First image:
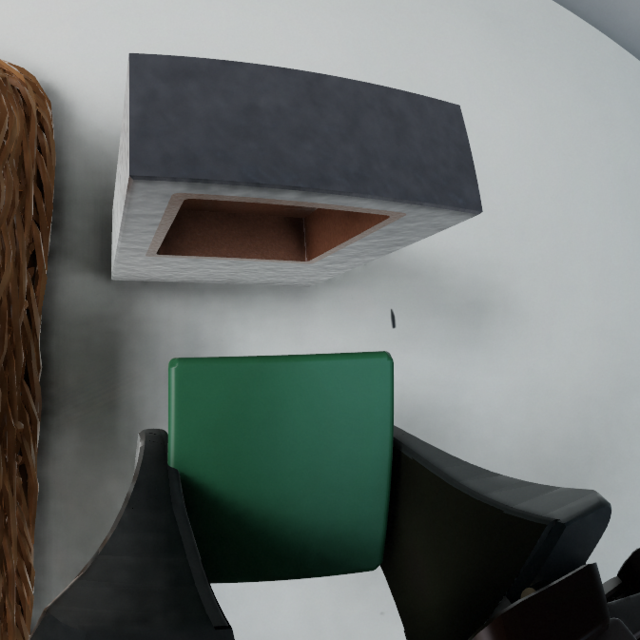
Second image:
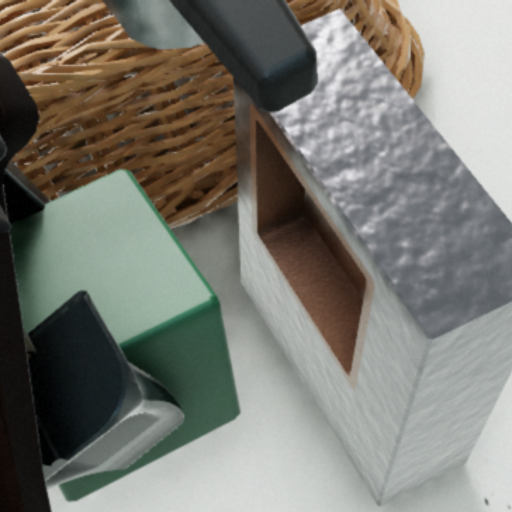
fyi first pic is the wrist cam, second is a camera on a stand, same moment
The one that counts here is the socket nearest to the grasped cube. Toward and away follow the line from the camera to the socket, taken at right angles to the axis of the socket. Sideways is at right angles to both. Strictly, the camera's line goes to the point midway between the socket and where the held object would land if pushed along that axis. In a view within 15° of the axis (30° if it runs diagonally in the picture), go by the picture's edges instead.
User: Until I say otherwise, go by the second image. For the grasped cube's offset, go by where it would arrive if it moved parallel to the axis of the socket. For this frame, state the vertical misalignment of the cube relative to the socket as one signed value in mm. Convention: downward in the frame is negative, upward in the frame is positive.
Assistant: +3.5 mm
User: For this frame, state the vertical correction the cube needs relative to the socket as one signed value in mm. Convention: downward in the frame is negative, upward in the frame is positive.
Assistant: -3.5 mm
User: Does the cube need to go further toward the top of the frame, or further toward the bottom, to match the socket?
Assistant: Further toward the bottom
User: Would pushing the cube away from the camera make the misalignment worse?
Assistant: No
